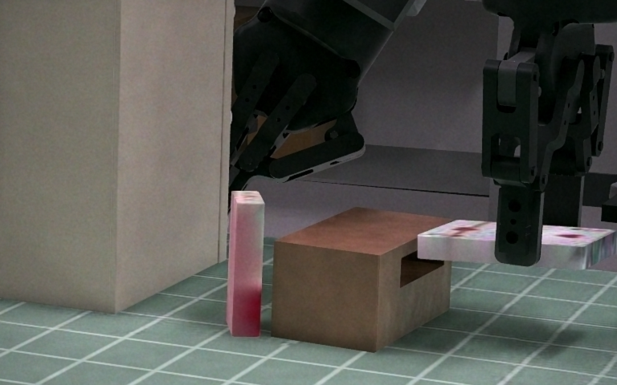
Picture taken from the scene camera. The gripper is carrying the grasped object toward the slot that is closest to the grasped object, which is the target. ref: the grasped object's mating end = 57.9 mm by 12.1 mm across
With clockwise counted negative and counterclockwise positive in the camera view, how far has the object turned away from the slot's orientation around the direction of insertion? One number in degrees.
-1.9°
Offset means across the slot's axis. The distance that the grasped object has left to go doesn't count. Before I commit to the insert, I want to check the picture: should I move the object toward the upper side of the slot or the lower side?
Move it toward the lower side in the picture.
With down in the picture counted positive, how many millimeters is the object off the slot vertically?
-13 mm
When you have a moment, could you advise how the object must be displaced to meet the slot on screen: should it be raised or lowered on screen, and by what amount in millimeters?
Lowered, 13 mm
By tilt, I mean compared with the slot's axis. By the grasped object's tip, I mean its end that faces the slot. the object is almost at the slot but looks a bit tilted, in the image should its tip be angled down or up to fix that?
its tip should be angled up.
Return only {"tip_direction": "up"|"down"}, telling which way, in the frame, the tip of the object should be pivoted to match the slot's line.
{"tip_direction": "up"}
